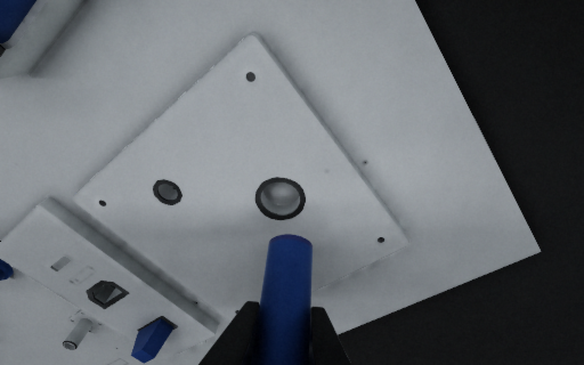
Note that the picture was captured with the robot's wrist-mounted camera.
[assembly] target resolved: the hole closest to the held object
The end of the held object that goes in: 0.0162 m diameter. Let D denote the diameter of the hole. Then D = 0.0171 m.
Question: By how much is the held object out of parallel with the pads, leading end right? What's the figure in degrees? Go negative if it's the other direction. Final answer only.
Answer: 0
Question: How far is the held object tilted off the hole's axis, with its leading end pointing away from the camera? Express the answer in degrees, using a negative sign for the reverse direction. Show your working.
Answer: If it were straight, the held object would be seen about 42° from end-on
It's seen about 61° from end-on
Its back end leans 61 - 42 = 19° farther from the camera, so its leading end points closer to the camera
Answer: -19
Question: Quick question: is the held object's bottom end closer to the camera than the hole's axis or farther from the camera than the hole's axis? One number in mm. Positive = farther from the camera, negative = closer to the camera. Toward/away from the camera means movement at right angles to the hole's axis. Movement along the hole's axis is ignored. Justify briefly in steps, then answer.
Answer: Leading end at [290, 245], hole at [280, 199]
Gap along the axis ≈ 25.1 mm
Pushed straight in, it lands at [293, 206]
Its miss has a component of 5.2 px farther from the camera
Scale that way ≈ 1.92 px/mm
Offset = 5.2 / 1.92 = 2.7 mm
Answer: +2.7
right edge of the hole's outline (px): [300, 201]
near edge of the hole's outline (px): [282, 182]
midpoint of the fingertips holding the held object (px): [288, 309]
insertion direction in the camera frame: [0.05, -0.50, 0.87]
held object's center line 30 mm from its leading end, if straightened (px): [284, 318]
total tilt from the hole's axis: 19°
